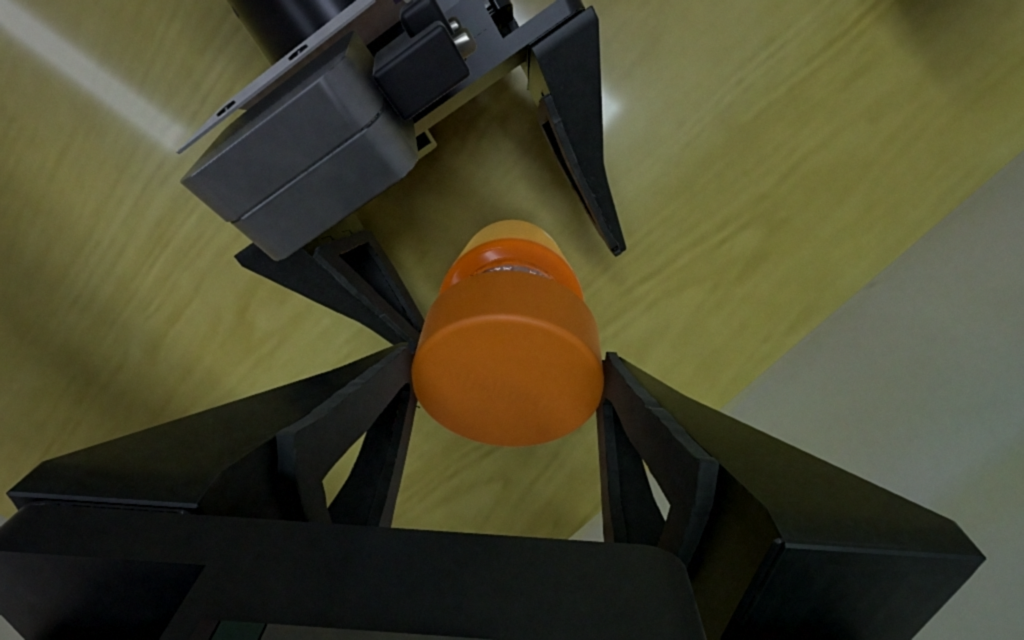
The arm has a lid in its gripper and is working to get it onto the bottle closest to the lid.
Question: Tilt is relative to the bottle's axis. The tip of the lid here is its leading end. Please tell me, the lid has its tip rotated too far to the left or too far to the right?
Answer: Too far to the right.

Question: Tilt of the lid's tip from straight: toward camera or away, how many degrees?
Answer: Toward, 23°

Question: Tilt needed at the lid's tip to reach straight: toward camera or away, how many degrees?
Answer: Away, 23°

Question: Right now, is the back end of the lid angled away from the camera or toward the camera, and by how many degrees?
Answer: Away from the camera, 23 degrees
